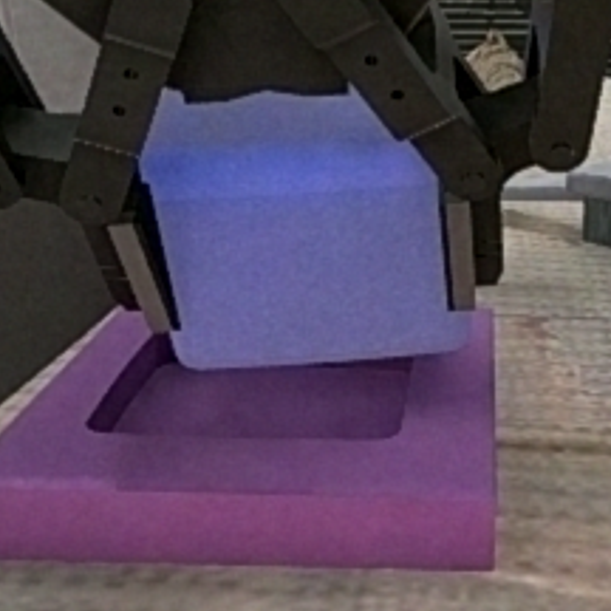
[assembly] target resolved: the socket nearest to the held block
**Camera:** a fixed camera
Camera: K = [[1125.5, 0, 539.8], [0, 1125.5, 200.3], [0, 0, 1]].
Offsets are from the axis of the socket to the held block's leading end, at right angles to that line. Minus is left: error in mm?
17.3 mm
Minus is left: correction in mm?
-17.3 mm
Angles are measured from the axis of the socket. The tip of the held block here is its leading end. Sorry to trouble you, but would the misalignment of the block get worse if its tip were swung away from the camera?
Yes
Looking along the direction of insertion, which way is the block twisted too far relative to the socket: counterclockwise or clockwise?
counterclockwise
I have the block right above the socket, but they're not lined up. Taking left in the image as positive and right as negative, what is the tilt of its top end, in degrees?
7°
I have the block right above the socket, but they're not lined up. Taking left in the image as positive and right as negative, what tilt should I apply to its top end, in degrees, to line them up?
-7°
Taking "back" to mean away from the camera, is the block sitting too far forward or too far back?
too far back
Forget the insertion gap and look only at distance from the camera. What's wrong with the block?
Too far from the camera.
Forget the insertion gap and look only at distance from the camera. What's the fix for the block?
Move it toward the camera.
